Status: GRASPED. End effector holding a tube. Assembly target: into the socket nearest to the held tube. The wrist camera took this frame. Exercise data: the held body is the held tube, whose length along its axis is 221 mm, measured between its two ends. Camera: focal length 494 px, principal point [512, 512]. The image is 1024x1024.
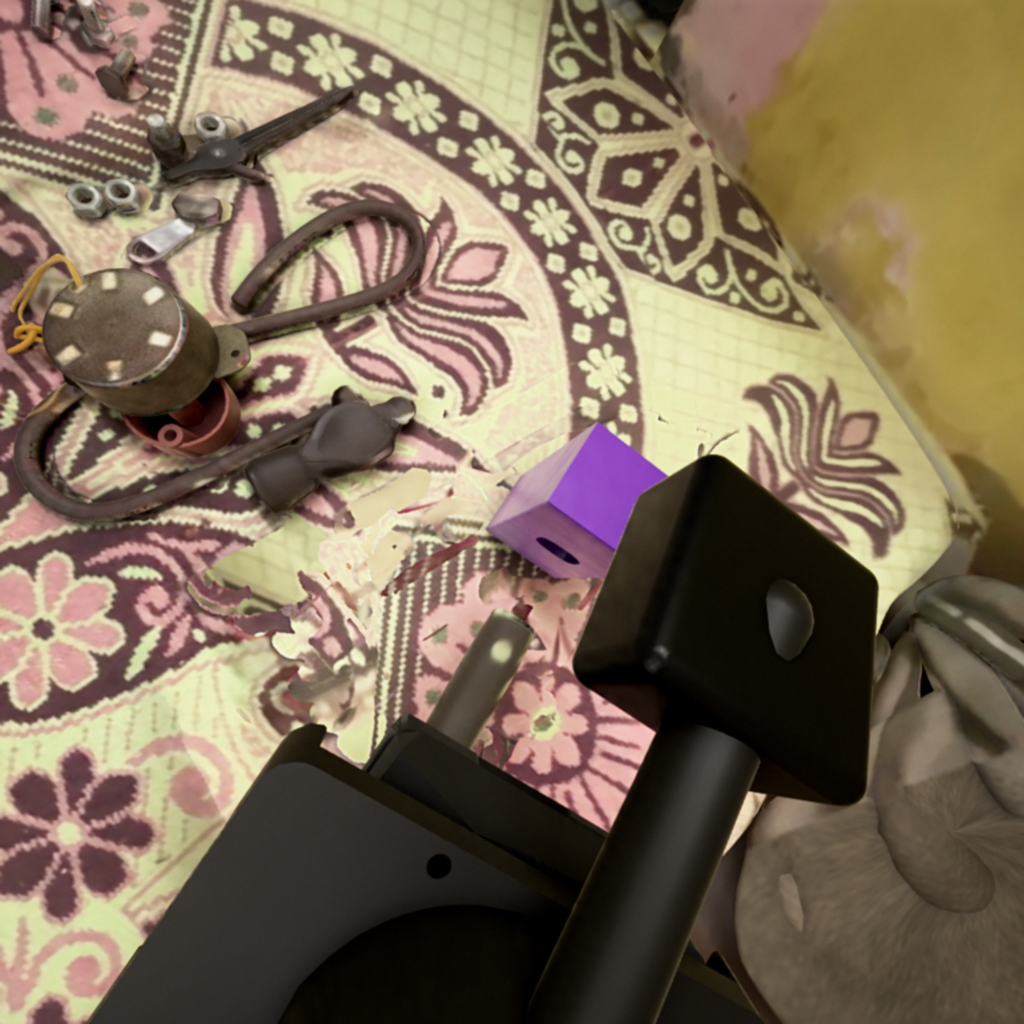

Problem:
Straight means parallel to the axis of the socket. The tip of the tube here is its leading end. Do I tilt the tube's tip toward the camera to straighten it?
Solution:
Yes.

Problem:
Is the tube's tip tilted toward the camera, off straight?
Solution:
No.

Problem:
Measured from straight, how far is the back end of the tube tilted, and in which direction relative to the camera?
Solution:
4°, toward the camera

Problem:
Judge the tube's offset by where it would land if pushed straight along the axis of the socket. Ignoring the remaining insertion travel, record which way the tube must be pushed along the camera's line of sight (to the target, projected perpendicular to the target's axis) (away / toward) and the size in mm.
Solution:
Away, 6 mm

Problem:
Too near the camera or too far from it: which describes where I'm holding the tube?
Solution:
Too near the camera.
